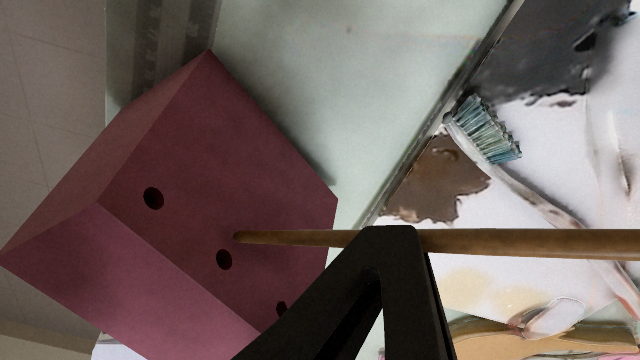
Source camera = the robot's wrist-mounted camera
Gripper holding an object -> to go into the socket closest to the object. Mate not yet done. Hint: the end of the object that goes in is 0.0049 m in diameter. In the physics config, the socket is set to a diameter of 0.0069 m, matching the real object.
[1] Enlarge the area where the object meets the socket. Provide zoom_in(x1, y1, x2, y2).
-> zoom_in(200, 190, 320, 310)
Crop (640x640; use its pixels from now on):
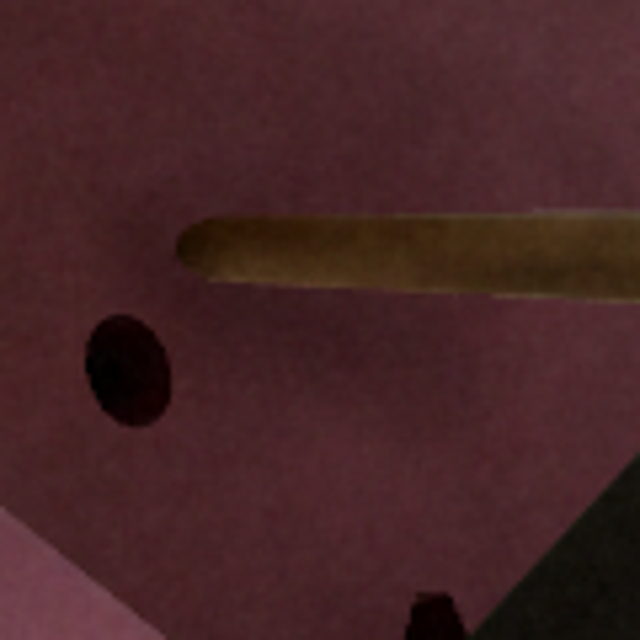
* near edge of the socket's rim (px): [89, 386]
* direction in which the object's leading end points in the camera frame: [-0.83, 0.05, 0.56]
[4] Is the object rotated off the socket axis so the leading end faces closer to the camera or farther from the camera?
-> farther
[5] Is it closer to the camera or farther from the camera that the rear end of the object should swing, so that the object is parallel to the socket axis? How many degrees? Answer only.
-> farther, 5°
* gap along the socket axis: 1.7 mm
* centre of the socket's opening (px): [129, 370]
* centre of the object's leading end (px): [191, 247]
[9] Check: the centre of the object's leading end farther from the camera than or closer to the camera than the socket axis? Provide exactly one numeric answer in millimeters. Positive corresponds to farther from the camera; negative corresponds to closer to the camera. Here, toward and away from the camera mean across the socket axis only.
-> 6.8
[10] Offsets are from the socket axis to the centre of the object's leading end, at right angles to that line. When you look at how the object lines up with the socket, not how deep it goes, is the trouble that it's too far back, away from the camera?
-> Yes
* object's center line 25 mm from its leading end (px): [515, 254]
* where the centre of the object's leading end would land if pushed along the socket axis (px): [171, 255]
